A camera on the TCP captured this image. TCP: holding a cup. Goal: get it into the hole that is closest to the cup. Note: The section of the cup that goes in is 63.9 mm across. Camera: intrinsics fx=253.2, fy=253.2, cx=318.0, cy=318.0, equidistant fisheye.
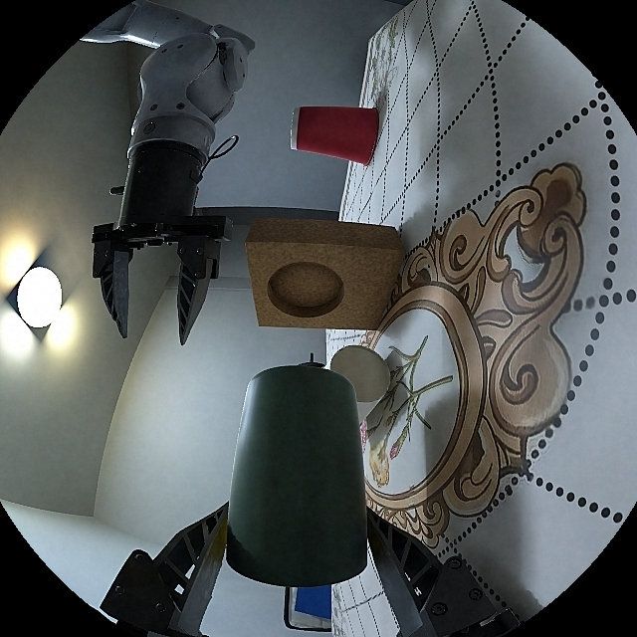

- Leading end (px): (301,382)
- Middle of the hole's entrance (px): (305,292)
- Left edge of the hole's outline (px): (267,291)
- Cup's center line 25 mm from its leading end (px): (300,423)
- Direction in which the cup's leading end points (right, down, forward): [0.01, -0.81, 0.58]
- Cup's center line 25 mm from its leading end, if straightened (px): (300,422)
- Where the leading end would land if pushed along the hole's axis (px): (305,283)
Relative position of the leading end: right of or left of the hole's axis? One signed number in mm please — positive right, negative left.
0
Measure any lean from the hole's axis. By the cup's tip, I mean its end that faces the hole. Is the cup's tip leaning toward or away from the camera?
It's leaning toward the camera.
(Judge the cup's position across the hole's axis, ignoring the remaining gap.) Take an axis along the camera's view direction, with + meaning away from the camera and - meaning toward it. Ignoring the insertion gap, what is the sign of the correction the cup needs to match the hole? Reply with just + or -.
+
